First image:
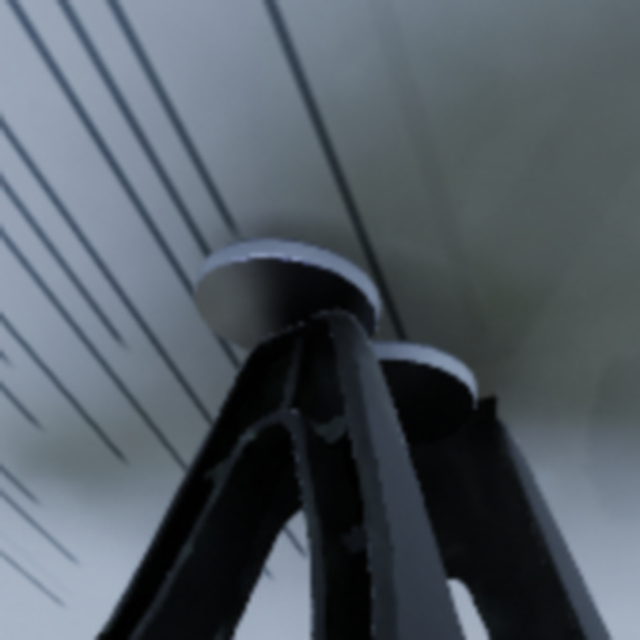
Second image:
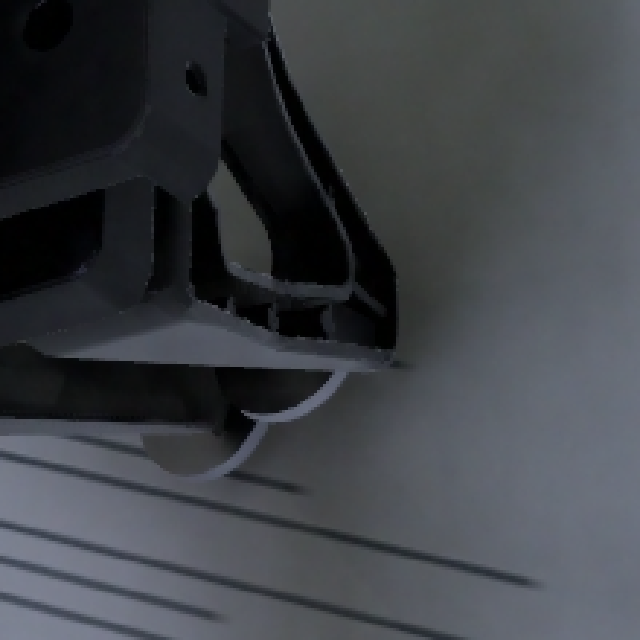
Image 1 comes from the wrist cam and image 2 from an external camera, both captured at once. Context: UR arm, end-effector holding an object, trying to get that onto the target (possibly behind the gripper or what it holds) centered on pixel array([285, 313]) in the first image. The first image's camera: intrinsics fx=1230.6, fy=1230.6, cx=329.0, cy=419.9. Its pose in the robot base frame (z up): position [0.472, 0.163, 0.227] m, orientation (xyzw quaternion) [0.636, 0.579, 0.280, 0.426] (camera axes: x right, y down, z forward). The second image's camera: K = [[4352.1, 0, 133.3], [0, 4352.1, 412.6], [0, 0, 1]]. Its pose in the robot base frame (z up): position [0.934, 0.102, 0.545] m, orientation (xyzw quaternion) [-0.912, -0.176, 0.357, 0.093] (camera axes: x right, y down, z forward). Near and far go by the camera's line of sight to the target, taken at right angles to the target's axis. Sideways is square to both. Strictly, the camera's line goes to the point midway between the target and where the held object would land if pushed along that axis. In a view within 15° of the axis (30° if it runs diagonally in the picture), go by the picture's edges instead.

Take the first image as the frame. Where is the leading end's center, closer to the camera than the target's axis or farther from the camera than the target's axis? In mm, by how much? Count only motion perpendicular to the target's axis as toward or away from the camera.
Farther, 9 mm
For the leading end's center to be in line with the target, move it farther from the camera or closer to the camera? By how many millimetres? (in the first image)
Closer, 9 mm
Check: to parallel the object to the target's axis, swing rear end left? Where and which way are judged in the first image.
Yes
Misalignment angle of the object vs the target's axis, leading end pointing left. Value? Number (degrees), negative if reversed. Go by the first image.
+6
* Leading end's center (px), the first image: [387, 382]
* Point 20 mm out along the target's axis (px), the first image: [253, 480]
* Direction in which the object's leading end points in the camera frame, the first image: [0.03, -0.87, 0.49]
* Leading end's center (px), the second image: [296, 349]
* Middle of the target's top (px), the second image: [200, 398]
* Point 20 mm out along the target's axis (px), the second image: [97, 348]
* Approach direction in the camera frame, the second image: [0.62, 0.30, 0.73]
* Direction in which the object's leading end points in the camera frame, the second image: [0.57, 0.39, 0.72]
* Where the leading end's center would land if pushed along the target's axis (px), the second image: [301, 351]
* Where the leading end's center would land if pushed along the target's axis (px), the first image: [387, 375]
